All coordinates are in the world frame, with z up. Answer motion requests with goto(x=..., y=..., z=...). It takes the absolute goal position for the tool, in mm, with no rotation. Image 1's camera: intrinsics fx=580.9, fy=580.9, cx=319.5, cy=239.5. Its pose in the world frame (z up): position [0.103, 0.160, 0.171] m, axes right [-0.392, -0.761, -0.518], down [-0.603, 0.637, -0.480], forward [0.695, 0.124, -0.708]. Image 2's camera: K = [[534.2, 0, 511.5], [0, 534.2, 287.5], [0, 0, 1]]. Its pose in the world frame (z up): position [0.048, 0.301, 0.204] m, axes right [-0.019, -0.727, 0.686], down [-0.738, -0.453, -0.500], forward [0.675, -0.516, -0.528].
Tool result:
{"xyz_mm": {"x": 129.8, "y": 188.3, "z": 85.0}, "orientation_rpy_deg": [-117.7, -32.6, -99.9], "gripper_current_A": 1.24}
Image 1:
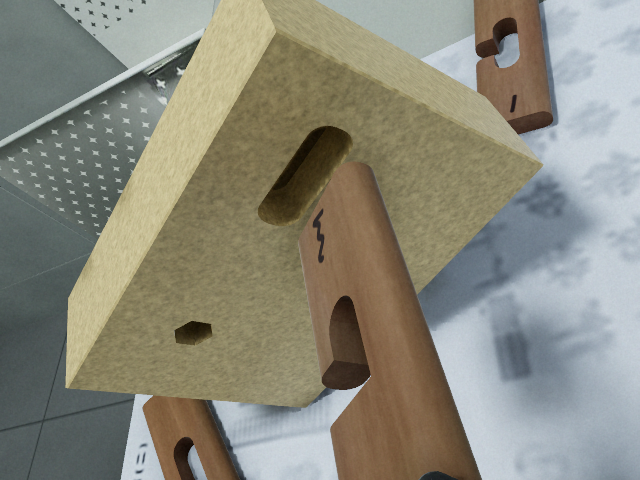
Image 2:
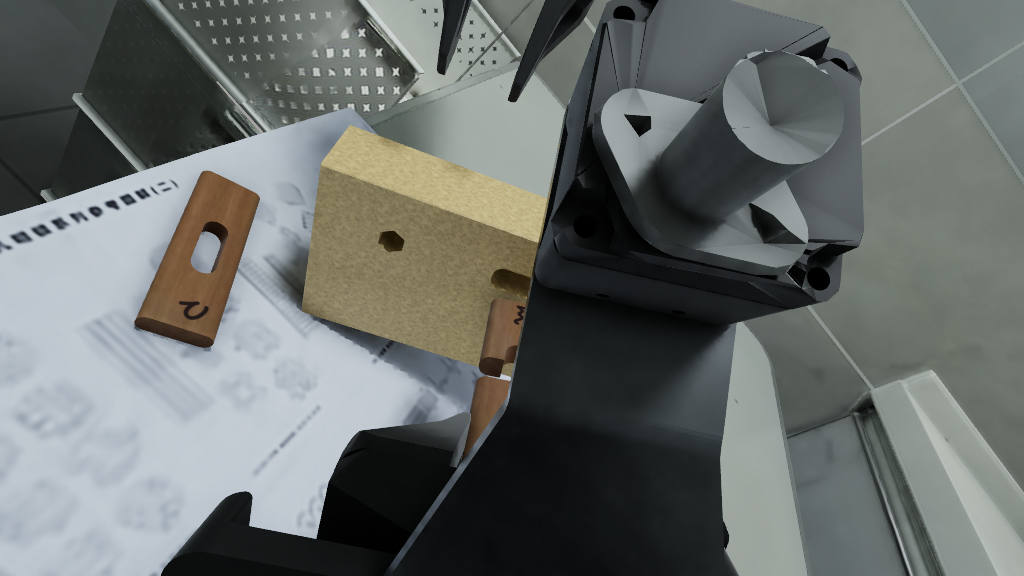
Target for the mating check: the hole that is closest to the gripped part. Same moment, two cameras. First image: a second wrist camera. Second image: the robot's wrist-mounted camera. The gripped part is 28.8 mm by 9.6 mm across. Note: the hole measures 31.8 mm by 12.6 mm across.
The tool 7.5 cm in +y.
goto(x=129.8, y=263.3, z=85.0)
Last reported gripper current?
1.24 A
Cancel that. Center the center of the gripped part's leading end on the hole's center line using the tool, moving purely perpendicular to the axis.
goto(x=130.3, y=191.3, z=88.5)
